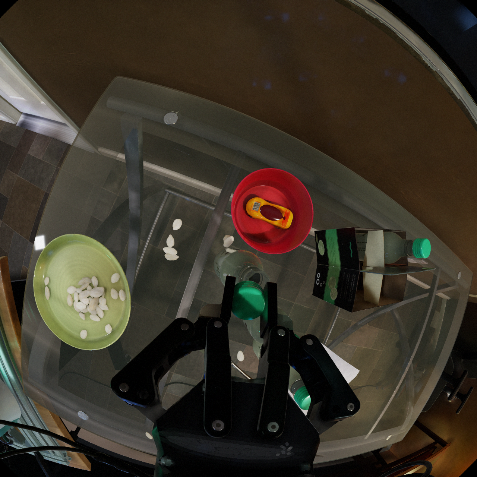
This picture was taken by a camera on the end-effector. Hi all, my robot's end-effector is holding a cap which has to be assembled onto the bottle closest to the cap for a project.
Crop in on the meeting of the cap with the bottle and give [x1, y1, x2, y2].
[210, 230, 310, 330]
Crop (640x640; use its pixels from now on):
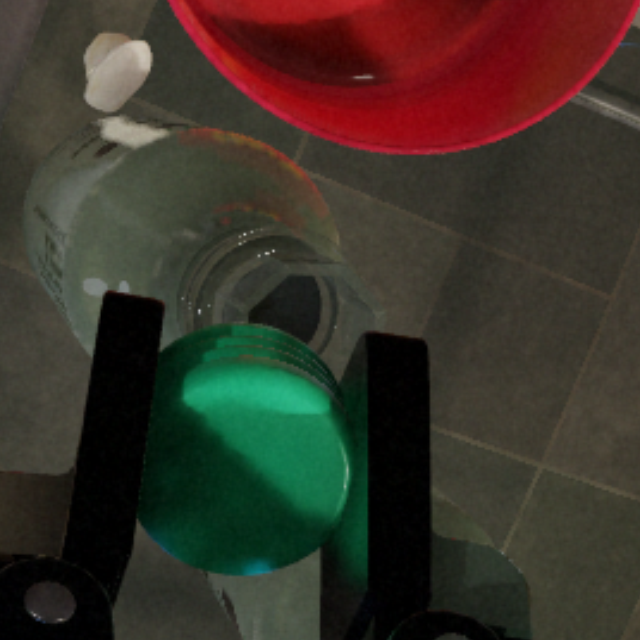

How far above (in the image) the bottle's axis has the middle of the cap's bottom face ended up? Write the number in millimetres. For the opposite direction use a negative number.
-8.3

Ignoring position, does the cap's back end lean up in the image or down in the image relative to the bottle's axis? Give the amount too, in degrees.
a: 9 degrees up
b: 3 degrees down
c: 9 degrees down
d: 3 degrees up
c

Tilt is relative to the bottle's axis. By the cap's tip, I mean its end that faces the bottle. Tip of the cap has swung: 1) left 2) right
2

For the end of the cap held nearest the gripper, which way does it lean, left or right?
left
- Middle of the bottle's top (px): (311, 340)
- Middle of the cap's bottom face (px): (235, 421)
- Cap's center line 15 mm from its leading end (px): (243, 472)
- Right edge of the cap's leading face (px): (343, 421)
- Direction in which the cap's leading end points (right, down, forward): [-0.02, -0.13, 0.99]
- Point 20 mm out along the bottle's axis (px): (359, 371)
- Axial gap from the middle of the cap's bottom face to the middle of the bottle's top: 6.4 mm
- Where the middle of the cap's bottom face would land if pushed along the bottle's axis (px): (224, 409)
